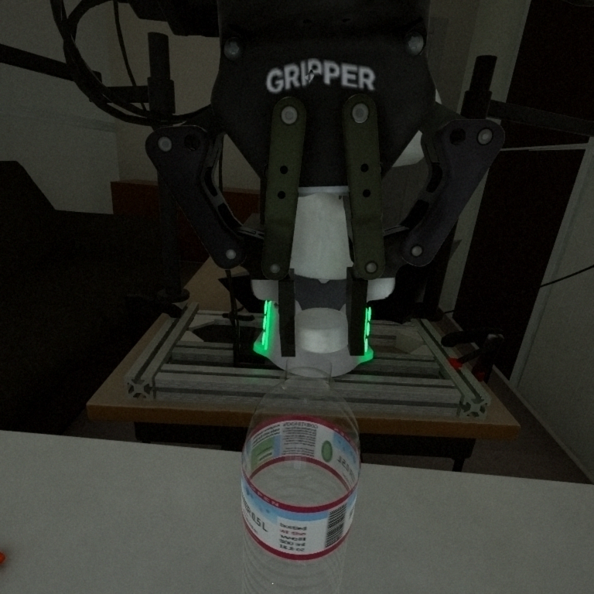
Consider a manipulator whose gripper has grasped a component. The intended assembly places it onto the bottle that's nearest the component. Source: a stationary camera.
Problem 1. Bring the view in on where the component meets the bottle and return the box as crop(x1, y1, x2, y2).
crop(240, 250, 370, 380)
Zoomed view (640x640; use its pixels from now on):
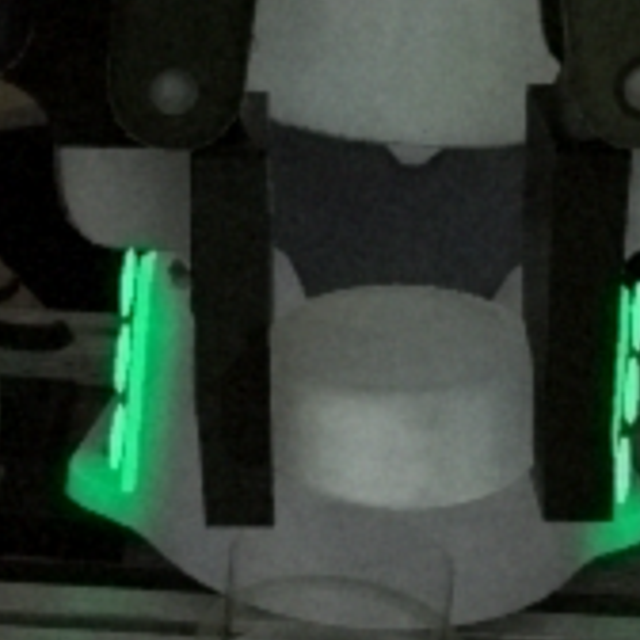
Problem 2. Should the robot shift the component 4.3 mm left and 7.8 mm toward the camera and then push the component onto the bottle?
No. Tilt the component's rear end 5 degrees right, pivoting on its bottom. Then make that move, and push it straight on.
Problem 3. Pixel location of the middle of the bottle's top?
(342, 560)
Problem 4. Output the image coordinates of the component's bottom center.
(398, 439)
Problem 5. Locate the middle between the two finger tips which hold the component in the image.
(399, 471)
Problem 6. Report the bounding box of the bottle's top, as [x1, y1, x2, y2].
[229, 503, 454, 623]
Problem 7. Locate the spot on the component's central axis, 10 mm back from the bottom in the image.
(399, 349)
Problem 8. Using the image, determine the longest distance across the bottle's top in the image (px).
226 px
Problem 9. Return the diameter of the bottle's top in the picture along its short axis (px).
116 px
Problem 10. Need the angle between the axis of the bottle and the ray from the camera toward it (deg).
59 degrees
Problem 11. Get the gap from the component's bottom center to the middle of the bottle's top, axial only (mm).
10.0 mm
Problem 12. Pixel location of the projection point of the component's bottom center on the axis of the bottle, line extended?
(351, 470)
